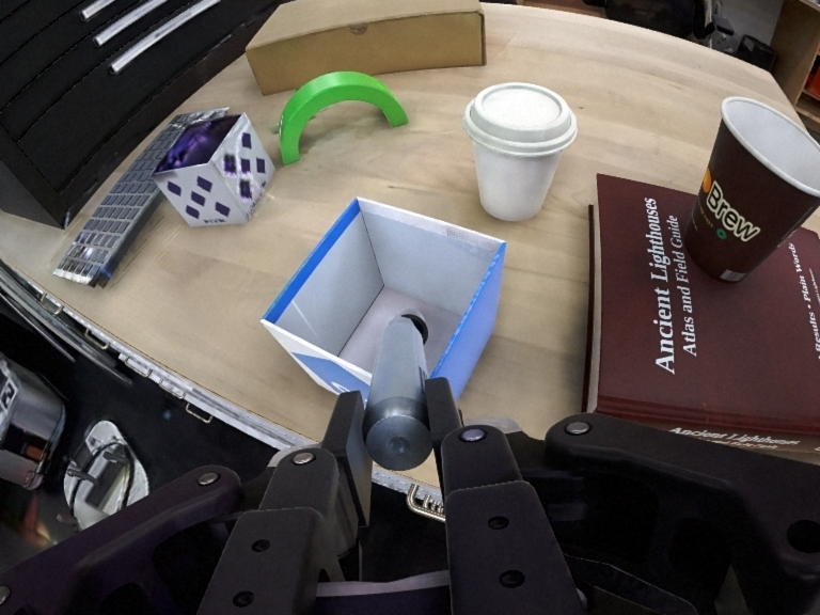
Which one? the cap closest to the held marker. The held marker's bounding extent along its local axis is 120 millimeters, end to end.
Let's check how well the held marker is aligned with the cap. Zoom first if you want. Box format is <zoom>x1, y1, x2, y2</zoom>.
<zoom>340, 300, 450, 410</zoom>
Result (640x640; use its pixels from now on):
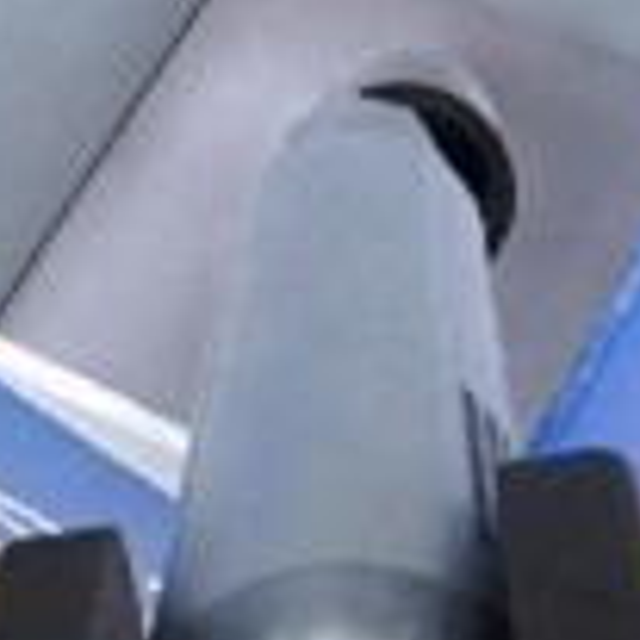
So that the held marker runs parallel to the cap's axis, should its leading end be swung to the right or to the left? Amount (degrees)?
1° right
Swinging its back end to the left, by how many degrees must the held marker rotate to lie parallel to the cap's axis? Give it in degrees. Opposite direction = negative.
1
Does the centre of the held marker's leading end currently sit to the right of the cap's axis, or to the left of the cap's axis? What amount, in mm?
3.9 mm left
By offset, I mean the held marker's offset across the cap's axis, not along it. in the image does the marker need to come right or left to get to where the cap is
right
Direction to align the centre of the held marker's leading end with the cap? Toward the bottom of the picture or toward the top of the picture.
down
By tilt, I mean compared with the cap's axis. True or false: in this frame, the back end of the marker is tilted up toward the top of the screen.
False
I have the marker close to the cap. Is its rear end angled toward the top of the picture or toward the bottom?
Bottom
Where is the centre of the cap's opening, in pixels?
(402, 196)
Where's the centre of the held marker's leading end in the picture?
(360, 178)
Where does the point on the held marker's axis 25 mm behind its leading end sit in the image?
(357, 256)
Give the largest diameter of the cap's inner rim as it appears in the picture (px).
184
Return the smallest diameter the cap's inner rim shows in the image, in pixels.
179
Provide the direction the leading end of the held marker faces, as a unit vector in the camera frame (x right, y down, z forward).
[-0.01, -0.20, 0.98]
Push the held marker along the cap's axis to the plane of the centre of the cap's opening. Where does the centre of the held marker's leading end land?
(361, 163)
